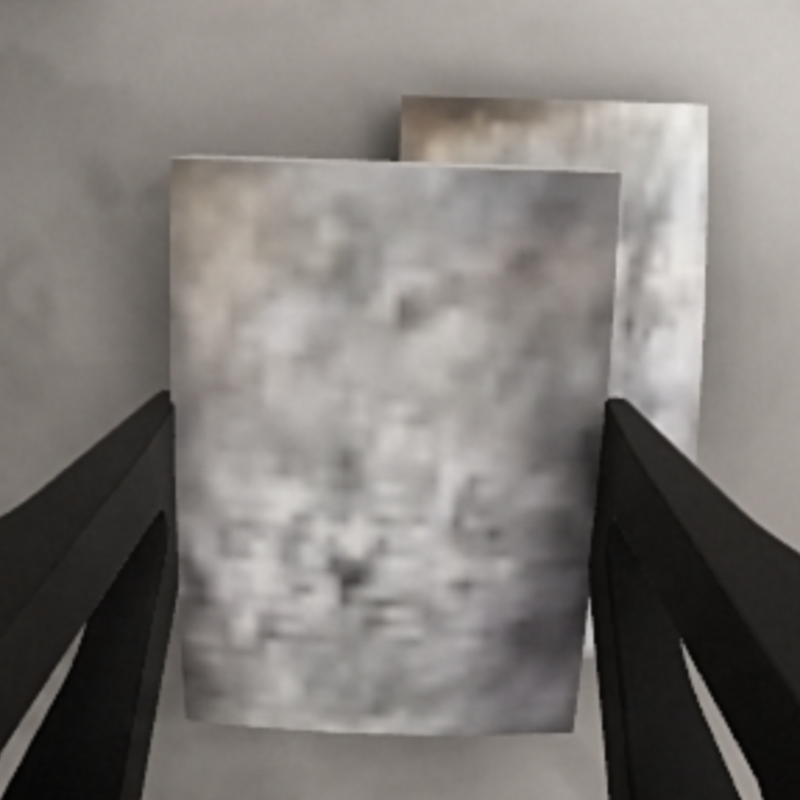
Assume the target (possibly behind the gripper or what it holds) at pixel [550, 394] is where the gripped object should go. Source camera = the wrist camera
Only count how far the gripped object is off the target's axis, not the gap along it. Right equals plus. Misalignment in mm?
-22 mm

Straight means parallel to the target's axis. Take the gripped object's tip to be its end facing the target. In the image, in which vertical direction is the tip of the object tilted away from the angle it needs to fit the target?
Up

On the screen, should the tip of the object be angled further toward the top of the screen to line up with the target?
No

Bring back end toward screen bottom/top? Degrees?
Toward screen top, 5°

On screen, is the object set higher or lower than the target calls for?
lower

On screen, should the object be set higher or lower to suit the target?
higher
